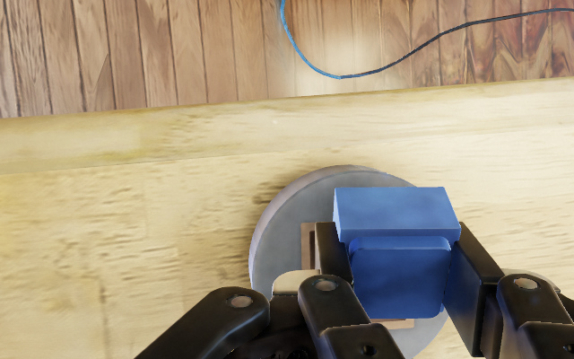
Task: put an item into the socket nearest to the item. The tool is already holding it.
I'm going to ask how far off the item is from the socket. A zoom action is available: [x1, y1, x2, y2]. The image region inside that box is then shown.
[200, 19, 540, 359]
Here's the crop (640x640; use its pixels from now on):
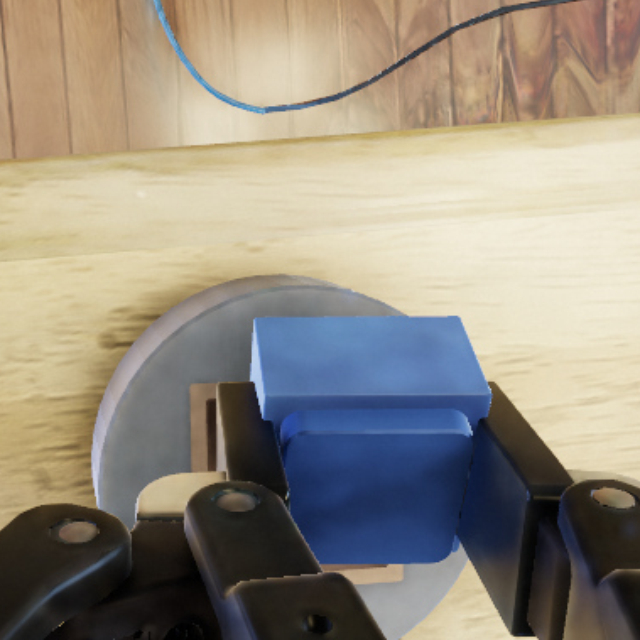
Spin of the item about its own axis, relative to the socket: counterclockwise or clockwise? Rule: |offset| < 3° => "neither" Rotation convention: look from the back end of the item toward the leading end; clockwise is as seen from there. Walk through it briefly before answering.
Across its leading end, its midline runs from (249, 397) to (445, 395)
Matched to the socket, that would run from (249, 396) to (445, 396)
So it's rolled about 0°
So: neither
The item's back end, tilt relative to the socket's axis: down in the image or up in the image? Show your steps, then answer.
Leading end at (347, 396)
20 mm back along its center line: (368, 483)
If it were straight, that would be at (387, 424)
The difference has a component of 62.2 px down in the image
At about 6.75 px/mm, that's 62.2 / 6.75 = 9.2 mm
Its back end leans asin(9.2 / 20) = 27° that way, so its leading end points up in the image
So: down
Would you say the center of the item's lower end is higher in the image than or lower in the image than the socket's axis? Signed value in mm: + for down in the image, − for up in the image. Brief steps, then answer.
Leading end at (347, 396), socket at (298, 484)
Gap along the axis ≈ 19.3 mm
Pushed straight in, it lands at (316, 374)
Its miss has a component of 110.1 px up in the image
Scale that way ≈ 5.45 px/mm
Offset = 110.1 / 5.45 = 20.2 mm
So: -20.2
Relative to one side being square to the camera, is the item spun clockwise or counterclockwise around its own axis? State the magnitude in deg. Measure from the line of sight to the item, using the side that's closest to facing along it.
clockwise, 16°
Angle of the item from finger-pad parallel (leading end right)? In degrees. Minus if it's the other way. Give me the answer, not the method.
0
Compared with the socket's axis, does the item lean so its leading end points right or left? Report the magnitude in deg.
right, 5°
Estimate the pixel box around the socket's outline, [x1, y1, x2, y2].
[206, 390, 387, 579]
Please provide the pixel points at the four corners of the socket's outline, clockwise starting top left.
(206, 399), (387, 390), (387, 567), (209, 579)
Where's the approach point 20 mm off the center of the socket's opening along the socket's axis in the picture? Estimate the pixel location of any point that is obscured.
(328, 519)
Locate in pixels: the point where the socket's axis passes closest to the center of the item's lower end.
(327, 518)
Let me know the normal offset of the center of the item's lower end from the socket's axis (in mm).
20.4 mm
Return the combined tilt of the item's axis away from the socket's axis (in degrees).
28°
